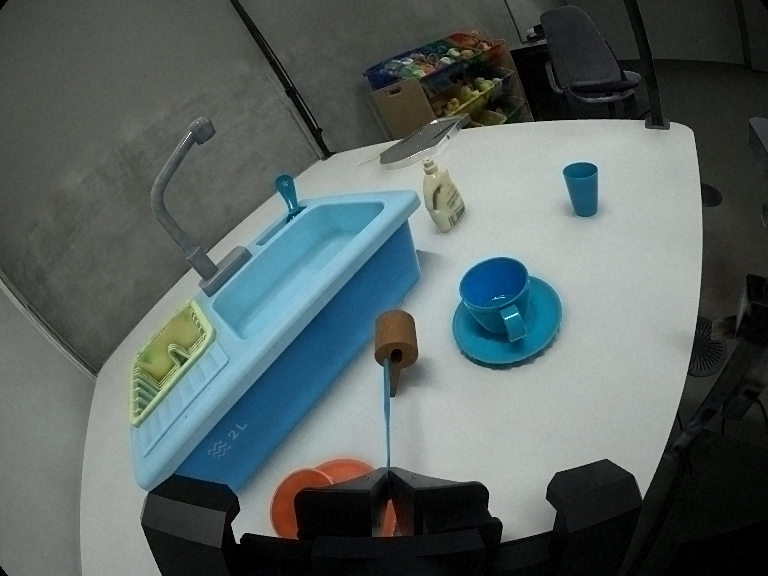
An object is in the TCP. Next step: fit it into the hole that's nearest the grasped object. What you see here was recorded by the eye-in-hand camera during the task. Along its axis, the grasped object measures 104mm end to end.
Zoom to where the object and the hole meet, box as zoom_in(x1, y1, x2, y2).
zoom_in(340, 310, 440, 410)
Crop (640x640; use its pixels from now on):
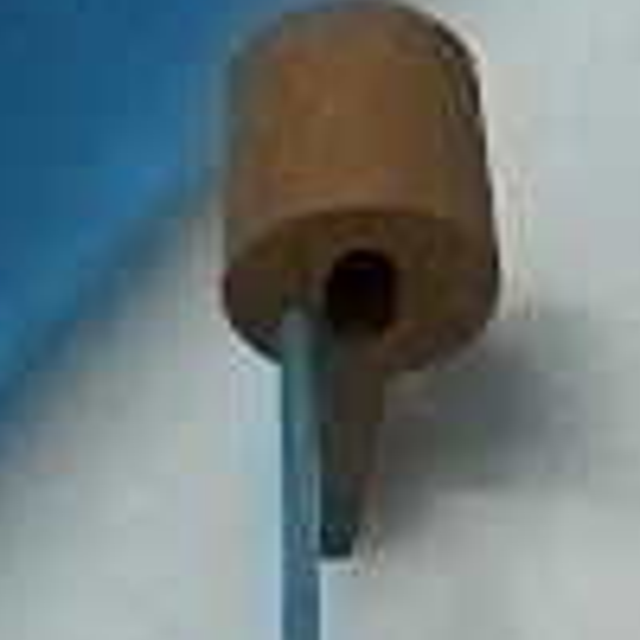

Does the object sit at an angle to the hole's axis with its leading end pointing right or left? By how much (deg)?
0 deg

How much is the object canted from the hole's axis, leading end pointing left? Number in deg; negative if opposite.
0

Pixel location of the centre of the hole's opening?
(362,297)

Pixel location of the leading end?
(294,318)

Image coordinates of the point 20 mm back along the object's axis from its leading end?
(297,461)

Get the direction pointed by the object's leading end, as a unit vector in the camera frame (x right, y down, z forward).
[-0.01, -0.63, 0.78]

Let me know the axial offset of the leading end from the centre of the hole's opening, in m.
0.0016

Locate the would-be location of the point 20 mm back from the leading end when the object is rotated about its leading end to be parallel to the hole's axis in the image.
(298,460)

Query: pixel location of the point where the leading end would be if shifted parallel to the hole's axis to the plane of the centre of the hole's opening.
(294,307)
